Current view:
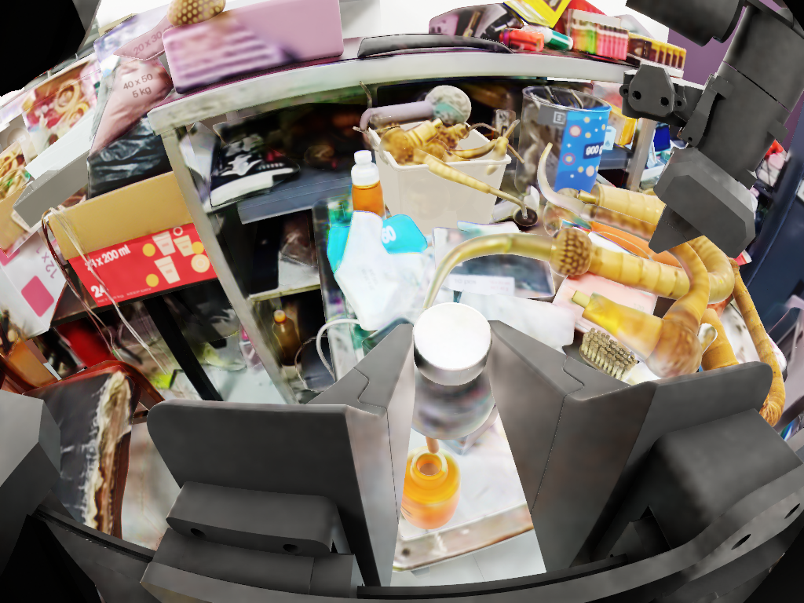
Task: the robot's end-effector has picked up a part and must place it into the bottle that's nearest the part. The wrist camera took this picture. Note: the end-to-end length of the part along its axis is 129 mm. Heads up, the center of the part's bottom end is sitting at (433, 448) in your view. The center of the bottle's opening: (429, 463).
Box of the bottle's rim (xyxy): [416, 452, 441, 475]
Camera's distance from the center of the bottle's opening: 22.7 cm
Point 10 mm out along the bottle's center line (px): (429, 458)
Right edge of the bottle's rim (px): (441, 464)
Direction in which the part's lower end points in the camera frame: [0.05, 0.60, 0.80]
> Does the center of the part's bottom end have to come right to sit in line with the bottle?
No
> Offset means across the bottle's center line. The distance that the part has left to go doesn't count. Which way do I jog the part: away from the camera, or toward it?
toward
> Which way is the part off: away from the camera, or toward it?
away
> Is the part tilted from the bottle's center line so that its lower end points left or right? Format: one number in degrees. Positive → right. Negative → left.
-1
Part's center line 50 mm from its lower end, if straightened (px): (435, 408)
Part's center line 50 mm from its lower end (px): (437, 421)
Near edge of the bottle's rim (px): (428, 475)
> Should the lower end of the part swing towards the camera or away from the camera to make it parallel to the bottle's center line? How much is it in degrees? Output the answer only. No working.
Towards, 8 degrees
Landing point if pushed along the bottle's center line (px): (433, 452)
